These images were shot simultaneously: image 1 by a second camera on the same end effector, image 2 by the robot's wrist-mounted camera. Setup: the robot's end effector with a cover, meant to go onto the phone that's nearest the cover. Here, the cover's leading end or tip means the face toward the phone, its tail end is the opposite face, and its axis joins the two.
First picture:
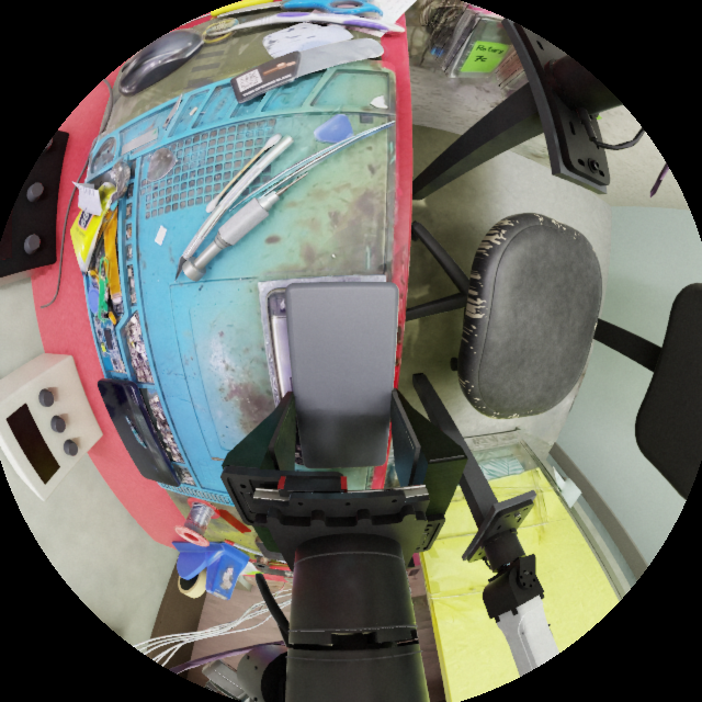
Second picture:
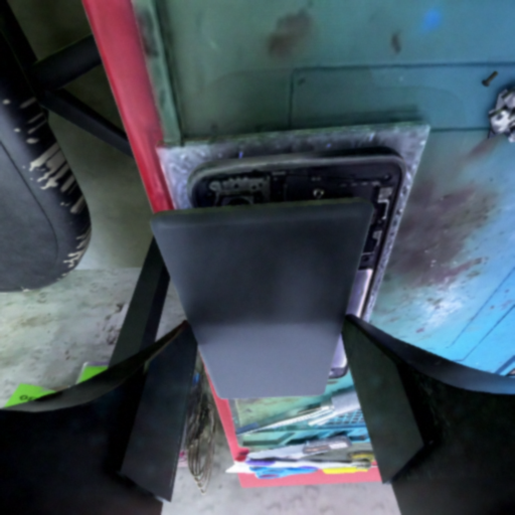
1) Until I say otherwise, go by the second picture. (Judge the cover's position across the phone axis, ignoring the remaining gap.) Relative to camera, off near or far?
Near
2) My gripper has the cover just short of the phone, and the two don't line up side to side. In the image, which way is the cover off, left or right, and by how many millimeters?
Left, 14.5 mm
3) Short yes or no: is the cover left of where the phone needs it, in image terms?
Yes
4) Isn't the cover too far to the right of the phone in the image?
No
